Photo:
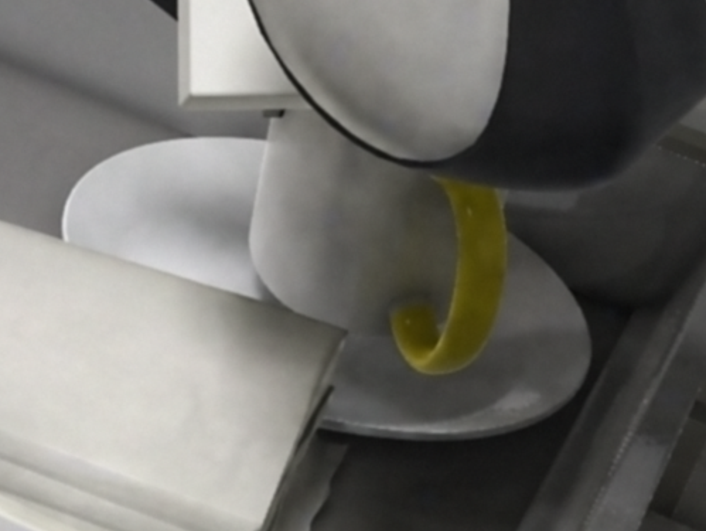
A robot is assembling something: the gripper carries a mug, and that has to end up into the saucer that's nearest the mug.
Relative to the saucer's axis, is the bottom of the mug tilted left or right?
Right
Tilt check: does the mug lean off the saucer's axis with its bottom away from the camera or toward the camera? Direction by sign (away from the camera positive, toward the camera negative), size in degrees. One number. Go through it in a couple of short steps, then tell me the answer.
If it were straight, the mug would be seen about 62° from end-on
It's seen about 45° from end-on
Its top leans 62 - 45 = 17° toward the camera, so its bottom points away from the camera
So: +17
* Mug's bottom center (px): (363, 254)
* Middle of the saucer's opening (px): (329, 272)
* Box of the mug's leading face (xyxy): [249, 173, 476, 340]
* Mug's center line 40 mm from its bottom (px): (385, 170)
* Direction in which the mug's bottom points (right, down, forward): [-0.08, 0.63, 0.77]
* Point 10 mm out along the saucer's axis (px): (337, 248)
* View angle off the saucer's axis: 62 deg
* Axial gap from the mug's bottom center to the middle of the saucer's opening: 12.0 mm
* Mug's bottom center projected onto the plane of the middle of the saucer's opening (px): (353, 283)
